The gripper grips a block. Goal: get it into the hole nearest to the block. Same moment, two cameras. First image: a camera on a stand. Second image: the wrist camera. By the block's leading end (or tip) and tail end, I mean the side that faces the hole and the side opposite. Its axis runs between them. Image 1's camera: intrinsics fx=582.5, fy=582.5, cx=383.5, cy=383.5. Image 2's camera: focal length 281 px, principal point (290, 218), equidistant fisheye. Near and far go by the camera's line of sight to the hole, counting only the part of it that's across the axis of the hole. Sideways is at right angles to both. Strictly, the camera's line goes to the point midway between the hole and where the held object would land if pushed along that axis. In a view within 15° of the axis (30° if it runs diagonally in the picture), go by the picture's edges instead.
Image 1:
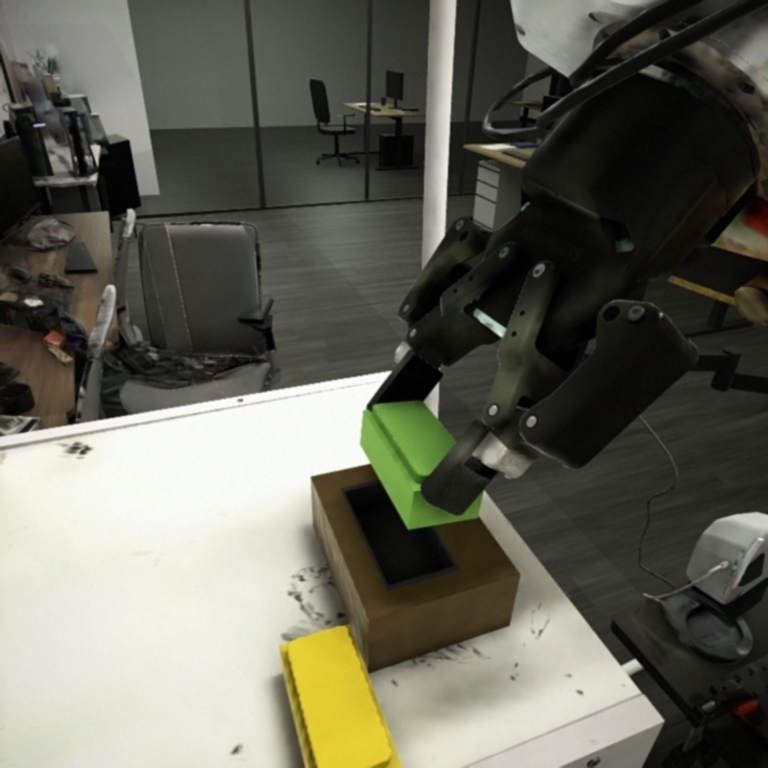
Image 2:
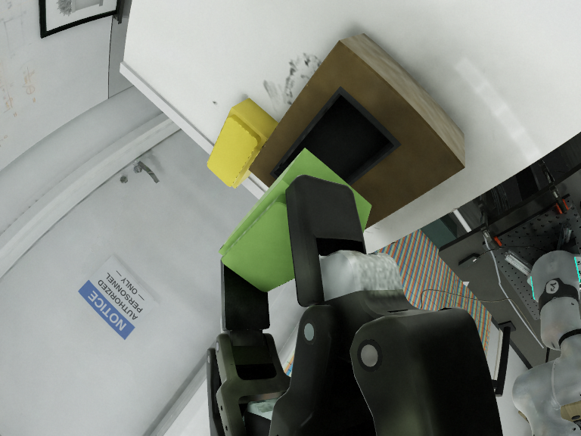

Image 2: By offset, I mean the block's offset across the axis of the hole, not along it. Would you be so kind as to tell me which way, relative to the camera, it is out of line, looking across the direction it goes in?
Away from the camera

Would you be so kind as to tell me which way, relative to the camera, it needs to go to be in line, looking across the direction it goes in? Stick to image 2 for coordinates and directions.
Toward the camera

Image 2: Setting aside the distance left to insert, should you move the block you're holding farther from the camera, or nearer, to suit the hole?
Nearer

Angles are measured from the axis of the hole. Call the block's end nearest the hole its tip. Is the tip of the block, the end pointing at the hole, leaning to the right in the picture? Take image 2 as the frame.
No

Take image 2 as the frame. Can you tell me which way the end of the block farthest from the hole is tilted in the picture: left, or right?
Right

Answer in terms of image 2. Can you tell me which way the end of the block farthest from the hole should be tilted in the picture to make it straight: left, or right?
Left
